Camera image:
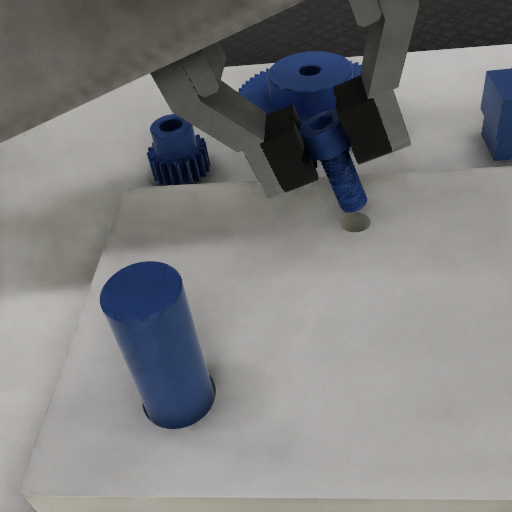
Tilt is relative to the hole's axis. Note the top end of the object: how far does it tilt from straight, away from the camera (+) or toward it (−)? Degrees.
5°
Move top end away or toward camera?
toward
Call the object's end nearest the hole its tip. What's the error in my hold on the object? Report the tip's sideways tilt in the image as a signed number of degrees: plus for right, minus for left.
19°
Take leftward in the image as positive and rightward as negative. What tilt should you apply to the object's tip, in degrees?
19°
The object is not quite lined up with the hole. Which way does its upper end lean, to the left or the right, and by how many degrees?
To the left, 19°
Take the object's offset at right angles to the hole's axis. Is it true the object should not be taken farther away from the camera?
Yes
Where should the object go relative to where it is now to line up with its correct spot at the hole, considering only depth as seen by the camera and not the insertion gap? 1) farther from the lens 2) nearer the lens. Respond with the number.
2
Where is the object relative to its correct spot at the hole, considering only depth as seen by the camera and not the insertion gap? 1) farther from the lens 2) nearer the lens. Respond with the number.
1
